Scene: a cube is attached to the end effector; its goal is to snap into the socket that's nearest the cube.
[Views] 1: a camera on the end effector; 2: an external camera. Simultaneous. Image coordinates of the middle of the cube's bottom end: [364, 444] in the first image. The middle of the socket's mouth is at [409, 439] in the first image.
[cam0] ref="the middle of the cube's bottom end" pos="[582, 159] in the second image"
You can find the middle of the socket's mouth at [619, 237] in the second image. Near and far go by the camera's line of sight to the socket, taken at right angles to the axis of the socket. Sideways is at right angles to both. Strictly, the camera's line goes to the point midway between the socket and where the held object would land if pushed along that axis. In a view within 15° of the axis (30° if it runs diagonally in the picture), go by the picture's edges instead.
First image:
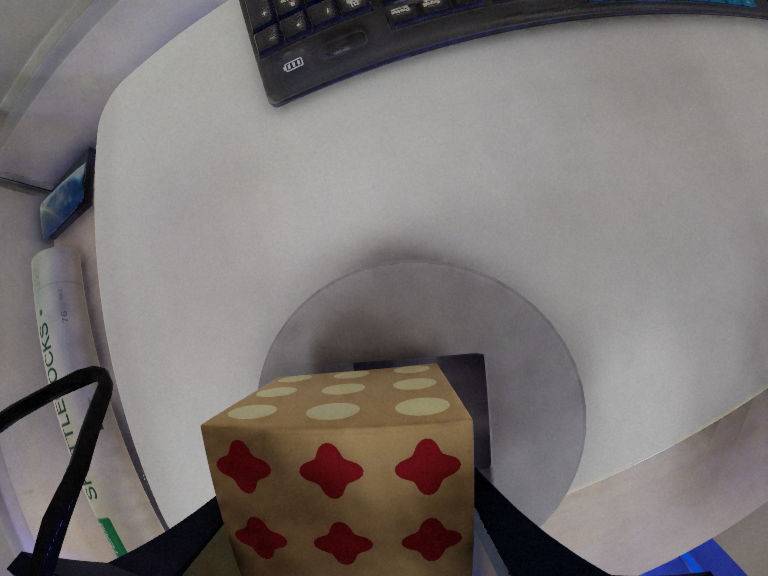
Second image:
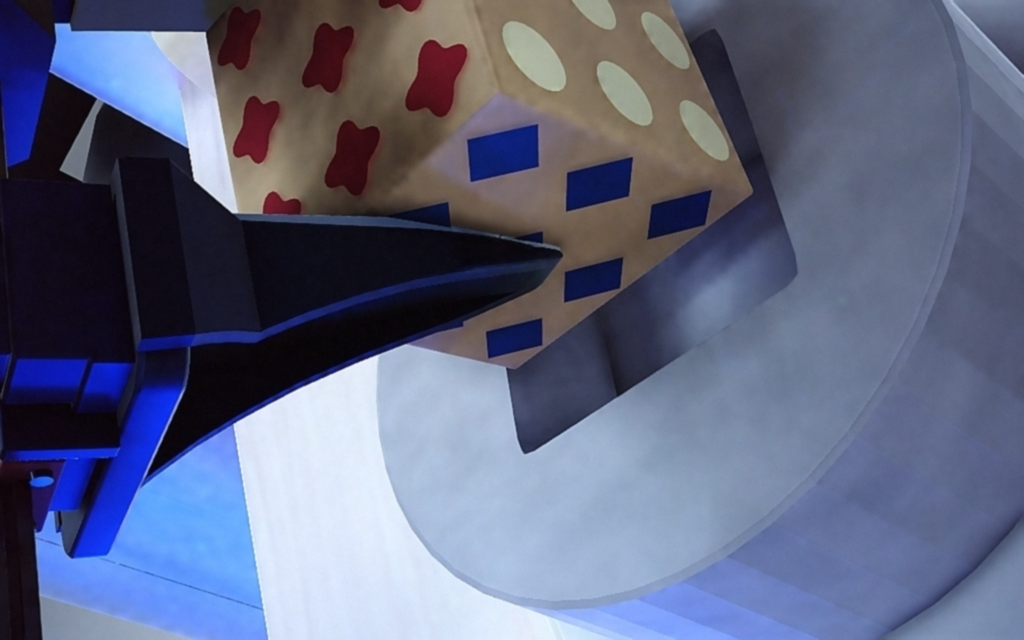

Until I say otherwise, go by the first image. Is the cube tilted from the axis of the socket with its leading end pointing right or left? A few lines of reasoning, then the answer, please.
Leading end at [364, 444]
50 mm back along its center line: [347, 525]
If it were straight, that would be at [303, 513]
The difference has a component of 42.5 px right
At about 4.26 px/mm, that's 42.5 / 4.26 = 10.0 mm
Its rear end leans asin(10.0 / 50) = 12° that way, so its leading end points left
=> left
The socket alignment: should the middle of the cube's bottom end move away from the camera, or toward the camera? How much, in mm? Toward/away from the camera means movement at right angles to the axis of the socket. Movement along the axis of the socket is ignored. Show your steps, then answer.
The first image: leading end at [364, 444], socket at [409, 439]
The second image: leading end at [582, 159], socket at [619, 237]
Let g be the gap along the axis, d the offset away from the first image's camera, and s the offset to the right in the first image
s ≈ -12.2 mm
In the first image it looks 9.3 mm out along the axis: 0.39 g + 0.92 d + 0.11 s = 9.3
In the second image it looks 13.1 mm out along the axis: 0.77 g + 0.59 d - 0.23 s = 13.1
Solving: g = 6.7 mm, d = 8.7 mm
=> toward, 8.7 mm
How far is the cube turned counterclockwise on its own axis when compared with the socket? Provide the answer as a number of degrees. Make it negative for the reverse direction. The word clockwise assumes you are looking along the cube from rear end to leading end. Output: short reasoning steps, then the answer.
Across its leading end, its midline runs from [289, 447] to [442, 437]
Matched to the socket, that would run from [289, 448] to [442, 436]
So it's rolled about 1° clockwise
=> -1
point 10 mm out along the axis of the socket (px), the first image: [403, 448]
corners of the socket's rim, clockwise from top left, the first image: [322, 364], [485, 350], [494, 504], [343, 505]
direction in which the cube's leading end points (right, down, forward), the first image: [0.03, 0.03, 1.00]
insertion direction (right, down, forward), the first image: [0.24, 0.06, 0.97]
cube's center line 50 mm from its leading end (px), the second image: [365, 73]
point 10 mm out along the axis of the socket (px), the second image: [581, 212]
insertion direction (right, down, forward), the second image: [0.70, 0.38, 0.61]
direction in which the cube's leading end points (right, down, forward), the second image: [0.70, 0.18, 0.69]
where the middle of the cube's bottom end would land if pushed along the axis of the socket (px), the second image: [606, 175]
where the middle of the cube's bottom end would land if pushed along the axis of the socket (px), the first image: [369, 439]
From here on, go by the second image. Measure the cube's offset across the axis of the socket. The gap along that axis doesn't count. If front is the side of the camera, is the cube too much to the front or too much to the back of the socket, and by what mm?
Too much to the back, 12.9 mm.
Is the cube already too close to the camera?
No
